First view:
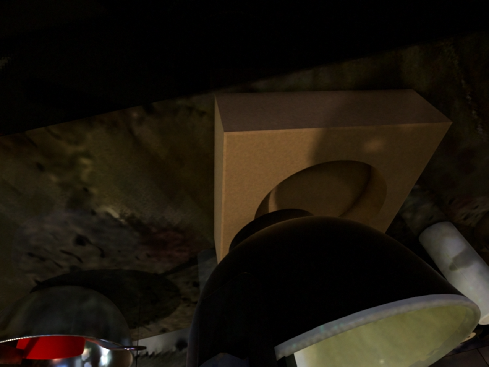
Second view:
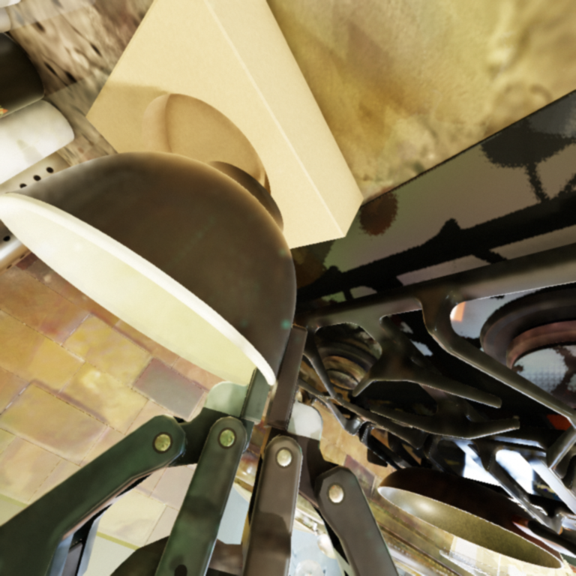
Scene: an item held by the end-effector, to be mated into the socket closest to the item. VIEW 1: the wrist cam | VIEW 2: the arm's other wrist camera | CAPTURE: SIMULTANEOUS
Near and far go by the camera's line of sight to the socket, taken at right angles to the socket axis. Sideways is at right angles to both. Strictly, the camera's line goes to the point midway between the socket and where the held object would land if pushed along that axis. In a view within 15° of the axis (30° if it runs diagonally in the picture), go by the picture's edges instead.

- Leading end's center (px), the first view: (275, 243)
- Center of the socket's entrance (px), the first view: (320, 213)
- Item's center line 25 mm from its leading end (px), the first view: (293, 284)
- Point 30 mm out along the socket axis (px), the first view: (338, 251)
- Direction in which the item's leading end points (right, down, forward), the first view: [-0.27, -0.65, 0.72]
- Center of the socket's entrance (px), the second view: (206, 175)
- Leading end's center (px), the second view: (238, 208)
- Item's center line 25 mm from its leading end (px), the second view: (209, 243)
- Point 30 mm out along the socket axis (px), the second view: (176, 204)
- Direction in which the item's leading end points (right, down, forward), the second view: [0.46, -0.76, 0.45]
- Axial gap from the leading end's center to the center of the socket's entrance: 29.9 mm
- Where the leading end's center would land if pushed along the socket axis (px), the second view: (265, 176)
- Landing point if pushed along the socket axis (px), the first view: (262, 202)
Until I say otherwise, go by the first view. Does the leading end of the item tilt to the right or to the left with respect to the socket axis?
Left
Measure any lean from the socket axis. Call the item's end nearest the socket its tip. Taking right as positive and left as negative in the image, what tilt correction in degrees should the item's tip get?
5°
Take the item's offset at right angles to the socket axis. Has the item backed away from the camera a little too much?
No
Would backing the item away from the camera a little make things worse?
No
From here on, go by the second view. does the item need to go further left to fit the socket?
yes
